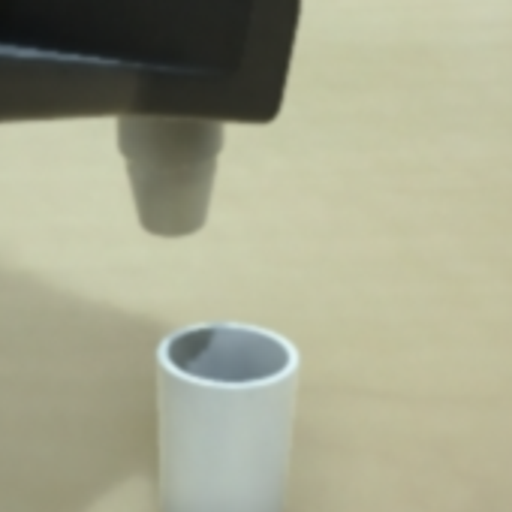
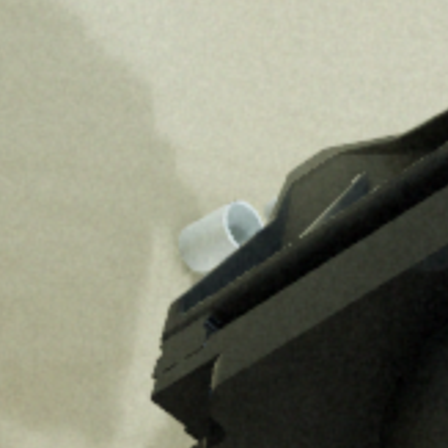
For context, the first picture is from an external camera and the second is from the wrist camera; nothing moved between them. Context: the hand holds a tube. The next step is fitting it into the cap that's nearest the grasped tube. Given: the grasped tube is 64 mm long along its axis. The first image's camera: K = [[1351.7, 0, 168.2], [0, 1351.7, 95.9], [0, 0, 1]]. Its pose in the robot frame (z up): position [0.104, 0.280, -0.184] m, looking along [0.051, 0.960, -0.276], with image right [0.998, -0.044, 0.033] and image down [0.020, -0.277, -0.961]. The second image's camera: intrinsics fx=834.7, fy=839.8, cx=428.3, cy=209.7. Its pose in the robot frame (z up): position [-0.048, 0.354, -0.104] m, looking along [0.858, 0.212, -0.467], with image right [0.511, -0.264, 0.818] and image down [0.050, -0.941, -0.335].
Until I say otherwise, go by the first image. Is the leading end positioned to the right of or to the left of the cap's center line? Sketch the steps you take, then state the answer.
Leading end at (172, 224), cap at (228, 353)
Gap along the axis ≈ 15.5 mm
Pushed straight in, it lands at (167, 363)
Its miss has a component of 60.1 px to the left
Scale that way ≈ 9.51 px/mm
Offset = 60.1 / 9.51 = 6.3 mm
Answer: Left
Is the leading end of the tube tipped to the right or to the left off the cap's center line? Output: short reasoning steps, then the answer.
Leading end at (172, 224)
10 mm back along its center line: (171, 135)
If it were straight, that would be at (176, 130)
The difference has a component of 4.6 px to the left
At about 10.14 px/mm, that's 4.6 / 10.14 = 0.5 mm
Its tail end leans asin(0.5 / 10) = 3° that way, so its leading end points to the right
Answer: Right
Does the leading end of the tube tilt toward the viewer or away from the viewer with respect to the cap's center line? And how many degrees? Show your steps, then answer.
Leading end at (172, 224)
10 mm back along its center line: (171, 135)
If it were straight, that would be at (176, 130)
The difference has a component of 4.4 px toward the viewer
At about 3.07 px/mm, that's 4.4 / 3.07 = 1.4 mm
Its tail end leans asin(1.4 / 10) = 8° that way, so its leading end points away from the viewer
Answer: Away, 8°
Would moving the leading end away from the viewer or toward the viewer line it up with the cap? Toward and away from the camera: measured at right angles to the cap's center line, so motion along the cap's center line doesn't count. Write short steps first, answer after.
The first image: leading end at (172, 224), cap at (228, 353)
The second image: leading end at (272, 214), cap at (244, 226)
Let g be the gap along the axis, d the offset away from the first image's camera, and s the offset to the right in the first image
s ≈ -6.3 mm
In the first image it looks 12.5 mm out along the axis: 0.89 g + 0.45 d + 0.01 s = 12.5
In the second image it looks 0.0 mm across the axis (down is positive): -0.92 d + 0.4 s = 0.0
Solving: g = 15.5 mm, d = -2.7 mm
Answer: Away
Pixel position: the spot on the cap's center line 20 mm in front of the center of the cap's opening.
(237, 175)
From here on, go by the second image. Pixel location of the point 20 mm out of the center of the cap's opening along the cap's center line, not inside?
(300, 201)
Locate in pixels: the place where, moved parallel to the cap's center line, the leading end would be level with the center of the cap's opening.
(229, 234)
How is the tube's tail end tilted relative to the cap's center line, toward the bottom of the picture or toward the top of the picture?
Down
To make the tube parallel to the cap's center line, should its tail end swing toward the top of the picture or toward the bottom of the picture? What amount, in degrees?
Up, 6°
